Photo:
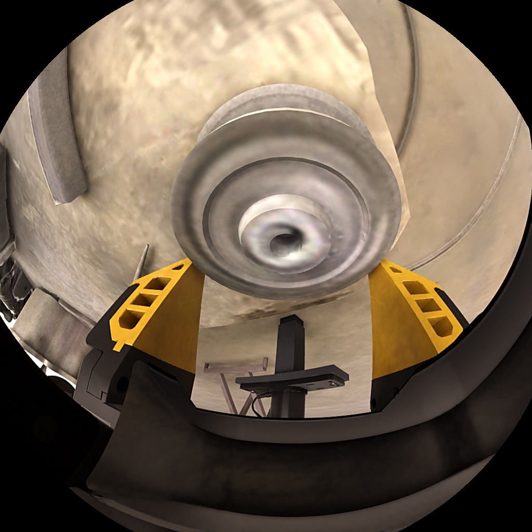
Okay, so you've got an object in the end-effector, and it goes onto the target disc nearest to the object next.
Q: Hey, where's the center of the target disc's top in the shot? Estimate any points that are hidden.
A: [285, 186]
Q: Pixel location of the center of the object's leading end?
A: [285, 225]
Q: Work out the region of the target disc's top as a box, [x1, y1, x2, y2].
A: [194, 90, 377, 257]
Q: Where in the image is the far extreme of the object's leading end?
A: [282, 289]
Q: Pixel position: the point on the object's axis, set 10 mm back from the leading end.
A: [285, 241]
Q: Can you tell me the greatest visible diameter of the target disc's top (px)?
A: 183 px
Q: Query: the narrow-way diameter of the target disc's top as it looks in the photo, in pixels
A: 166 px
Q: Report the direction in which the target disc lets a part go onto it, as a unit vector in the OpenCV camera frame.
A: [0.10, -0.70, 0.71]
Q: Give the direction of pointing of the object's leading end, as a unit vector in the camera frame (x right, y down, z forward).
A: [0.07, -0.76, 0.65]
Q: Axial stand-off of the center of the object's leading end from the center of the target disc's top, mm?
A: 19.8 mm
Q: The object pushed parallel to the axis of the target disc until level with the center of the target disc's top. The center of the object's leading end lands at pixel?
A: [286, 204]
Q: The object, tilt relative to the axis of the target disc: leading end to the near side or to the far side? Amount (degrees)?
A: near side, 5°
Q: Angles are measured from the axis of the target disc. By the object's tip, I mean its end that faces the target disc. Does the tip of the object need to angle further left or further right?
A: Further right
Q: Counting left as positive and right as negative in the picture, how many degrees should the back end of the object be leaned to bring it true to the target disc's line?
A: 2°
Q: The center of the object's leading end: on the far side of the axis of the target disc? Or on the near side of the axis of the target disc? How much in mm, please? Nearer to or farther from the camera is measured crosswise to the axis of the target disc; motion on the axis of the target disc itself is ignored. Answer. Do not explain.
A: far side, 10.2 mm
